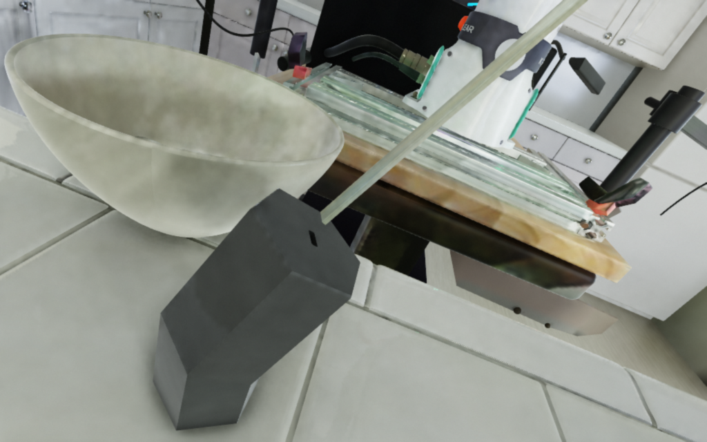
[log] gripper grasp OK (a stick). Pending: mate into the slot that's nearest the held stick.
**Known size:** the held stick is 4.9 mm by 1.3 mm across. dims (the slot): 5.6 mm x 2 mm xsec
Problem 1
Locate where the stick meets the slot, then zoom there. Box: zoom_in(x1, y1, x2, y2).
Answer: zoom_in(250, 120, 410, 280)
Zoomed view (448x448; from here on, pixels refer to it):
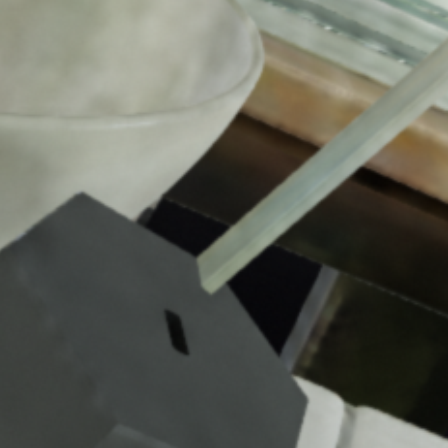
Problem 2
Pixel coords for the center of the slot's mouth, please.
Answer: (176, 331)
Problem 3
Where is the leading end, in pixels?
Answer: (204, 275)
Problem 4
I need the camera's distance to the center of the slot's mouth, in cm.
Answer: 8.9 cm
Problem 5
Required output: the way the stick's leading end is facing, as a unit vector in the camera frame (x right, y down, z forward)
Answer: [-0.74, 0.62, 0.26]
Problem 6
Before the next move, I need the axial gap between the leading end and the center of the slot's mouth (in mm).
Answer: 6.5 mm
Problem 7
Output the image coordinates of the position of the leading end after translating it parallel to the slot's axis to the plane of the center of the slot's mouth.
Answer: (157, 323)
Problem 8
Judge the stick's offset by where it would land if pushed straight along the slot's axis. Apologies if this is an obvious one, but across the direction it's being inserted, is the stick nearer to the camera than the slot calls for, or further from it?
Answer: nearer
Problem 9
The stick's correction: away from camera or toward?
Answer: Away from the camera.
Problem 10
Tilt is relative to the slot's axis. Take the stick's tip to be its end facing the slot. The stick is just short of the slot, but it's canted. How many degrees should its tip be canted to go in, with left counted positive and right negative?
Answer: -4°
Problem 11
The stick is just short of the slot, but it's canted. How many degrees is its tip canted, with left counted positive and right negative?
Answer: +4°
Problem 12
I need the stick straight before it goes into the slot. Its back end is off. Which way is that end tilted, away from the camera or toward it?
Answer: Away from the camera.
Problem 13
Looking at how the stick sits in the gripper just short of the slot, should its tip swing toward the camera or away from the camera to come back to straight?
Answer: Its tip should swing 4° away from the camera.
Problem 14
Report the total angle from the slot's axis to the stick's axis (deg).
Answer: 6 deg
